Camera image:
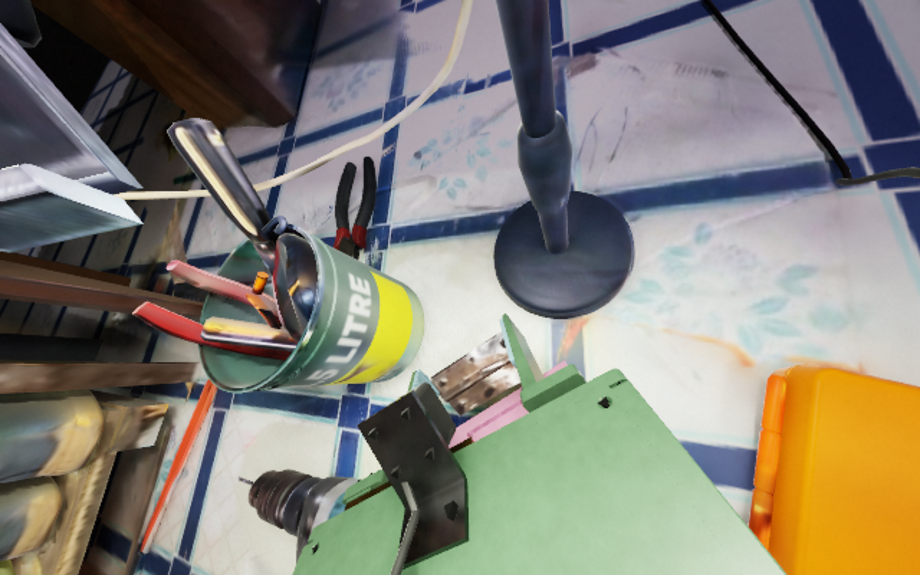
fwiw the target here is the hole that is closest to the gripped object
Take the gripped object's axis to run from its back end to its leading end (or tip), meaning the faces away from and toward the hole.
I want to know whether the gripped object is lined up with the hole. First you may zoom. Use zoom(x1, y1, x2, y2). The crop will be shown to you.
zoom(420, 320, 580, 480)
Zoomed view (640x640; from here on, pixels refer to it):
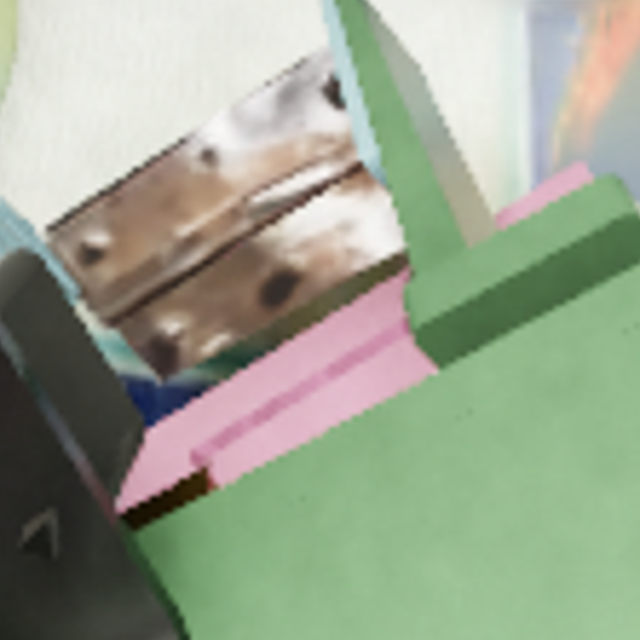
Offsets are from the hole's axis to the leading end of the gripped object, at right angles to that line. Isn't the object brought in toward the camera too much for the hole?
No
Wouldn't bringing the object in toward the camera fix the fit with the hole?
Yes
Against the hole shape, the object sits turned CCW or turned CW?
CW
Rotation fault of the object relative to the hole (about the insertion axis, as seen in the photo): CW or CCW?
CW
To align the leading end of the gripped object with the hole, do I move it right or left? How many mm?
Right, 0.1 mm
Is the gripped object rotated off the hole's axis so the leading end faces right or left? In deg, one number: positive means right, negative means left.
-1
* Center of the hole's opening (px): [359, 354]
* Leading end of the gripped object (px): [315, 298]
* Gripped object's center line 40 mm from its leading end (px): [190, 127]
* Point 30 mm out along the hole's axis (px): [262, 228]
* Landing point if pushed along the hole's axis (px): [345, 336]
